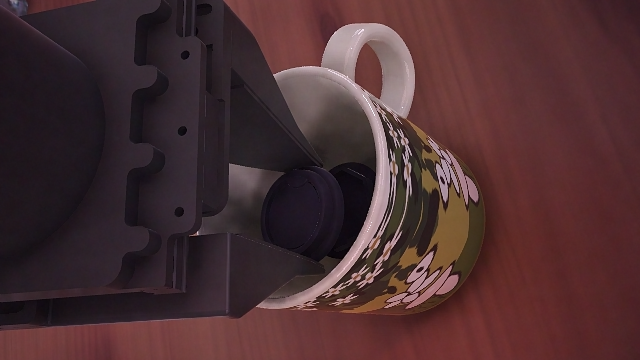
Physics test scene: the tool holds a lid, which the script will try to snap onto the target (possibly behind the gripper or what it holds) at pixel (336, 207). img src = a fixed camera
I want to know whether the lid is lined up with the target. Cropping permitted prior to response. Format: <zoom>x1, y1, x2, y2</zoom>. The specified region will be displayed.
<zoom>220, 130, 440, 350</zoom>
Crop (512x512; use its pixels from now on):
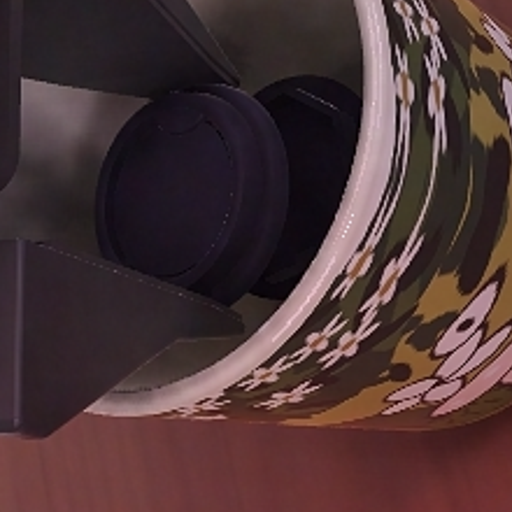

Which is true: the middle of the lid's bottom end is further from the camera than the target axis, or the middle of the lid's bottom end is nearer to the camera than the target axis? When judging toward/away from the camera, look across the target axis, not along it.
further

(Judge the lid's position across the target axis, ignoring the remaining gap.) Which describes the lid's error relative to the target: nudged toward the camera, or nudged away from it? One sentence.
It's nudged away from the camera.

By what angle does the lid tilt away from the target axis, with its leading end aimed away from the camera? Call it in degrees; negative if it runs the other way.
-3

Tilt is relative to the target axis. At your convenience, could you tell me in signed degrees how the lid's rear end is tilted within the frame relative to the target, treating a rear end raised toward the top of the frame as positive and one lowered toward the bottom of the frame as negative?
-2°

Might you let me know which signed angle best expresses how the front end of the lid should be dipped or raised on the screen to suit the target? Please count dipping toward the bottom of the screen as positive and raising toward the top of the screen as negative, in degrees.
+2°

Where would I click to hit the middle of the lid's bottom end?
(198, 201)

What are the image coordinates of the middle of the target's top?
(272, 181)

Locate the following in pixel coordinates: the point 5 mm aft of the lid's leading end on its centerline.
(175, 196)

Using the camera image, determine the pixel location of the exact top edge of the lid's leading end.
(232, 87)

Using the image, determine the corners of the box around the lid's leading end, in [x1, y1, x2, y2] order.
[114, 85, 290, 321]

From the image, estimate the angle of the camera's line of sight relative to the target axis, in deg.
39 deg

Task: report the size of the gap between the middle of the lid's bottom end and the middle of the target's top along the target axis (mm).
10 mm

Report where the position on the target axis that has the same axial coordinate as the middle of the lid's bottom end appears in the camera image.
(231, 167)

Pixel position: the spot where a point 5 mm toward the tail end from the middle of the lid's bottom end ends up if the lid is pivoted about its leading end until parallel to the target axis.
(177, 195)

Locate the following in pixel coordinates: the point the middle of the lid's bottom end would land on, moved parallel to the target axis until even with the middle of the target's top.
(239, 214)
